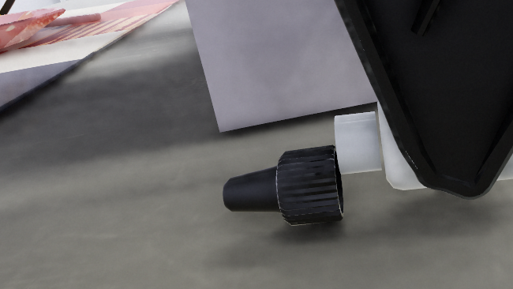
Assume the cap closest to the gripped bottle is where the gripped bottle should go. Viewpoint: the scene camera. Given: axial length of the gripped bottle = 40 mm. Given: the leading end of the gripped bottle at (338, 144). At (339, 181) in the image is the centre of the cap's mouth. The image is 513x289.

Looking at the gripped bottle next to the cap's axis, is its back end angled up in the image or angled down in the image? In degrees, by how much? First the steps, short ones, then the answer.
Leading end at (338, 144)
10 mm back along its center line: (387, 139)
If it were straight, that would be at (387, 138)
The difference has a component of 0.8 px down in the image
At about 4.98 px/mm, that's 0.8 / 4.98 = 0.2 mm
Its back end leans asin(0.2 / 10) = 1° that way, so its leading end points up in the image
So: Down, 1 degree

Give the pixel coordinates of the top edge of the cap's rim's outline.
(335, 150)

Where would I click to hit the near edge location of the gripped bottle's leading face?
(335, 144)

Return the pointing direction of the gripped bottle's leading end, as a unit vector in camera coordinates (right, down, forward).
[-0.99, 0.12, 0.05]

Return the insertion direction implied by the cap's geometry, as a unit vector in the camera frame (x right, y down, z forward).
[-0.99, 0.13, 0.04]

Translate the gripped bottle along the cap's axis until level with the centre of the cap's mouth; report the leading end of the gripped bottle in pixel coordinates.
(333, 145)
